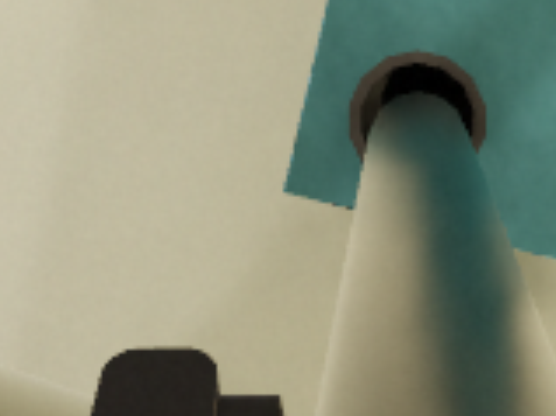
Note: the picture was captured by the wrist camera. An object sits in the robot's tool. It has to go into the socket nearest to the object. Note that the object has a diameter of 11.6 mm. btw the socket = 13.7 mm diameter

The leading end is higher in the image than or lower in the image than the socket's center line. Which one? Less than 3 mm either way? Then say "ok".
ok
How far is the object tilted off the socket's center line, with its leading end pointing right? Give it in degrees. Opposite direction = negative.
-4
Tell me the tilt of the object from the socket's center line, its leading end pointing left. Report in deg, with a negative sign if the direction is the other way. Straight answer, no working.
4
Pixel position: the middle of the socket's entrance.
(417, 120)
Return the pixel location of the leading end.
(418, 140)
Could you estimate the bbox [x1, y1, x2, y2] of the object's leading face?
[369, 91, 466, 189]
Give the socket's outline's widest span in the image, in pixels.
115
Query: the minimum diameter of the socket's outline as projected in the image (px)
112
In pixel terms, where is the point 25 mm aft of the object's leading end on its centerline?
(420, 160)
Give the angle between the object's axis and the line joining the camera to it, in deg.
5
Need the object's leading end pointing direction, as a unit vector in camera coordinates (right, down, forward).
[0.02, -0.03, 1.00]
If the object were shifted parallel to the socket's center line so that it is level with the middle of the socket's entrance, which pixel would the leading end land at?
(420, 138)
